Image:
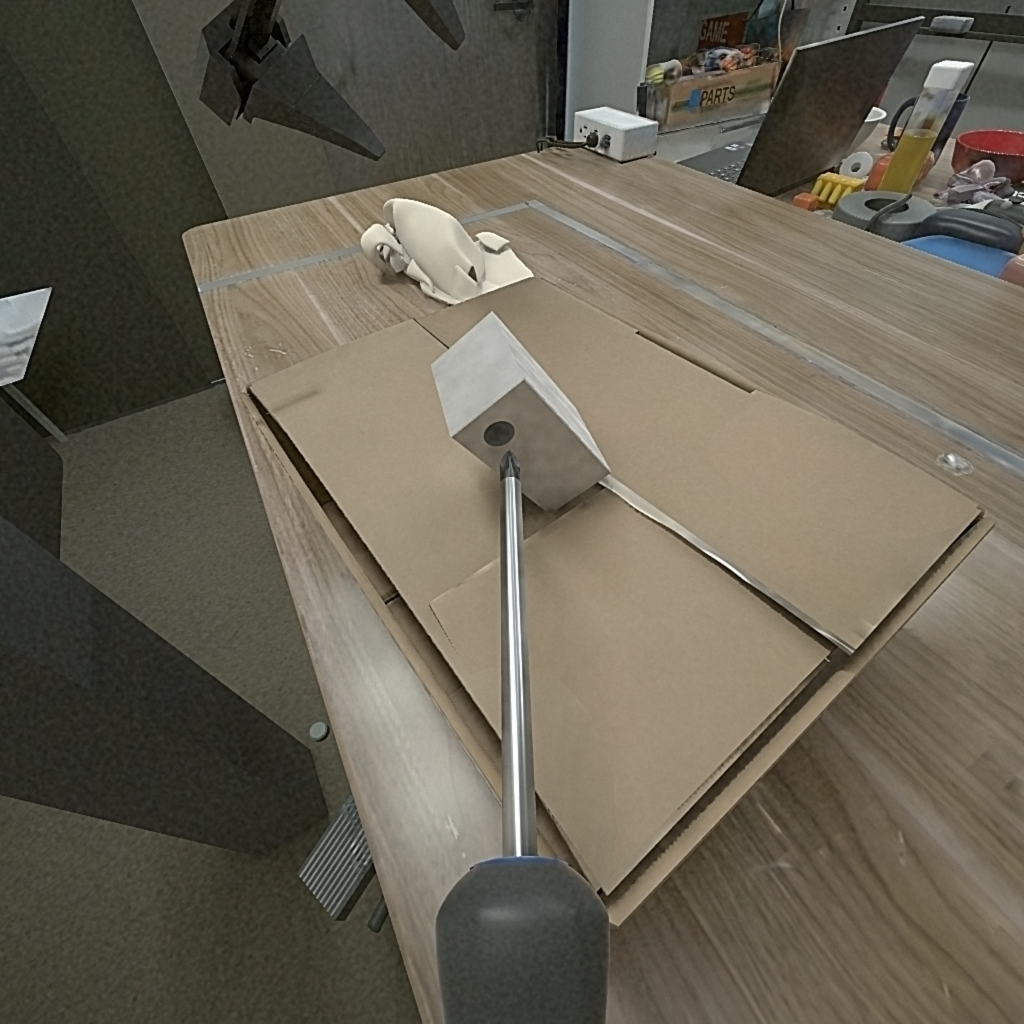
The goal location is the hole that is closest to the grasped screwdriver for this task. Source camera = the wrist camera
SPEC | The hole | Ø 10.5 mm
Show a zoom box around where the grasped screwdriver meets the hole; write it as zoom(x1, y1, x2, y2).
zoom(450, 380, 600, 530)
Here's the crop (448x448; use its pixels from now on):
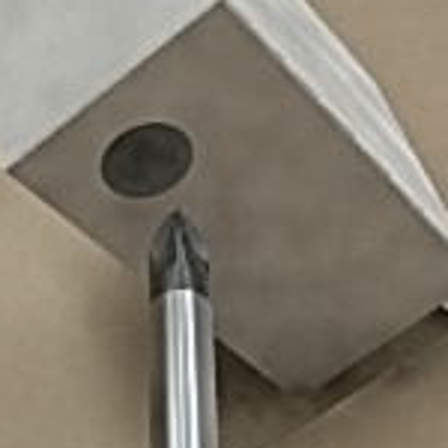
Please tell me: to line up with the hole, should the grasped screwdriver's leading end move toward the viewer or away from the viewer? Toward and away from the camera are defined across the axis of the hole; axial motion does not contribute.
away
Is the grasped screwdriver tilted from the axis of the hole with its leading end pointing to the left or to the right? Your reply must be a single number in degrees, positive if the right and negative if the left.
+13
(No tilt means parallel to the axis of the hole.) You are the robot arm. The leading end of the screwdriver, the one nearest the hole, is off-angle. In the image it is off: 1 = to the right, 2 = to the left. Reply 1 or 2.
1
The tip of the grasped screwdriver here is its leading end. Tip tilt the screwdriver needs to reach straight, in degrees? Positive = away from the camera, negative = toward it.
-4°
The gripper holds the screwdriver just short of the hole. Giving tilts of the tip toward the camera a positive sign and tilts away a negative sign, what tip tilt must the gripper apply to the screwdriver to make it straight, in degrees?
+4°
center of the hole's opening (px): [147, 161]
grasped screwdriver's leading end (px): [177, 213]
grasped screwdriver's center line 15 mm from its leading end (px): [180, 319]
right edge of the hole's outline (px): [192, 143]
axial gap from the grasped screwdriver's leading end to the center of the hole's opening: 13 mm
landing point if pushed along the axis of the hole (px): [147, 133]
